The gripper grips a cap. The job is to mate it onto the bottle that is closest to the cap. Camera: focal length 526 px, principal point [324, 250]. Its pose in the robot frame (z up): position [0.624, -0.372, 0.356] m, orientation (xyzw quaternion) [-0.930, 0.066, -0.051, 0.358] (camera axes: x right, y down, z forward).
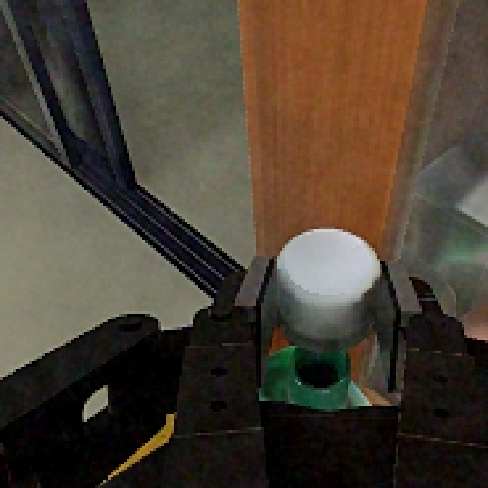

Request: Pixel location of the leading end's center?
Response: [325, 312]

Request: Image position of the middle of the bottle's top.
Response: [320, 364]

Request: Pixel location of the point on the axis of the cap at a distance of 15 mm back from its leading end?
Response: [327, 281]

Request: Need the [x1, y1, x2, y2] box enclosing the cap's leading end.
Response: [276, 275, 374, 353]

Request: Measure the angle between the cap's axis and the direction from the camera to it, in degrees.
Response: 37.3°

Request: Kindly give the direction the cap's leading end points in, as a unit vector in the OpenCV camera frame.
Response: [-0.03, 0.69, 0.72]

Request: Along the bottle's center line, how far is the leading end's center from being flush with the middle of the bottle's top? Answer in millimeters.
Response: 28.4 mm

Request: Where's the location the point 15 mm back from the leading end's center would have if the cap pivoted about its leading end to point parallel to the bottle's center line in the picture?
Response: [328, 282]

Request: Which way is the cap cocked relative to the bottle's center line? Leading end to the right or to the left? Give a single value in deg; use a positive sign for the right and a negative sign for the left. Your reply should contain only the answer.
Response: 1.1

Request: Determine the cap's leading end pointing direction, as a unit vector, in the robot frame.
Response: [0.01, -0.03, -1.00]

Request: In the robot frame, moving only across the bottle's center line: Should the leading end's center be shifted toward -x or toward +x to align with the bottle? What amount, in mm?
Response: -x, 0.8 mm

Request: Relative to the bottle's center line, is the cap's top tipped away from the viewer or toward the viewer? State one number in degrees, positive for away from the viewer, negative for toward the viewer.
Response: 1.6

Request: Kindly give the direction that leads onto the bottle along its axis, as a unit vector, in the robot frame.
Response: [0.00, 0.00, -1.00]
